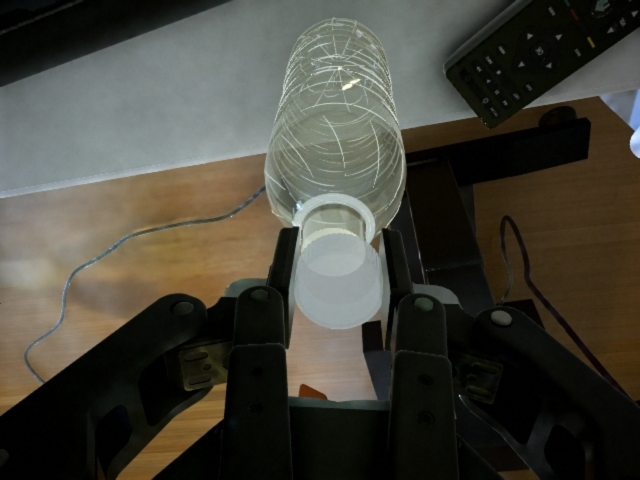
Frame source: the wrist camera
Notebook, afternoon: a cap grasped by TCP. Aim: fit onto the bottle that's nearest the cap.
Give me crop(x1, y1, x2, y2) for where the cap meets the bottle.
crop(270, 180, 450, 360)
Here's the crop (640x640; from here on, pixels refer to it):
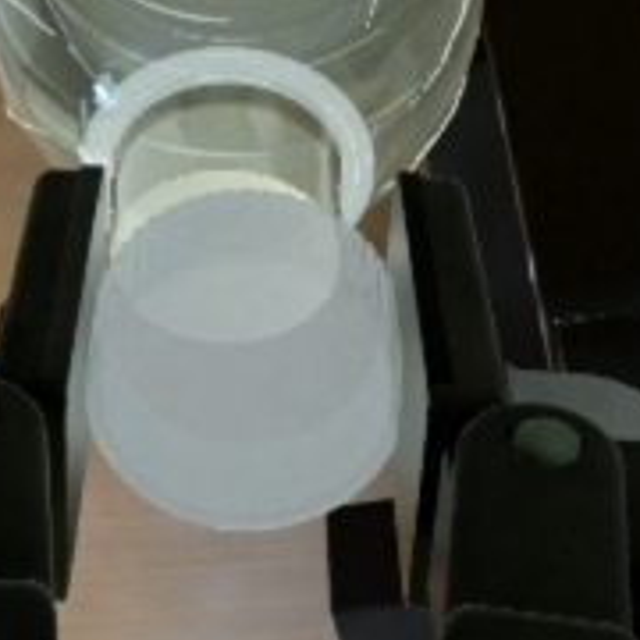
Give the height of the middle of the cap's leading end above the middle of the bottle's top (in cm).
1.4
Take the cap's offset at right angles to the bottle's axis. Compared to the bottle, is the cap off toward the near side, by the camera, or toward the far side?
Toward the near side, 4 mm.
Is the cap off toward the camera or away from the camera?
toward the camera
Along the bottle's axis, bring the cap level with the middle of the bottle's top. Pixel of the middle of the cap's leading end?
(247, 229)
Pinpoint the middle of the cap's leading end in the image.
(246, 327)
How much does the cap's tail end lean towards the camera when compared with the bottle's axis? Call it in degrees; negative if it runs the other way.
15
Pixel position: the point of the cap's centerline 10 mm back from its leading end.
(246, 381)
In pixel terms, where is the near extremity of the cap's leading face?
(249, 186)
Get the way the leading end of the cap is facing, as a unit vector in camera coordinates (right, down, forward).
[0.04, -0.42, 0.91]
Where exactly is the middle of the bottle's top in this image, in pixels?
(225, 260)
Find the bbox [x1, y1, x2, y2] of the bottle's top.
[109, 169, 341, 344]
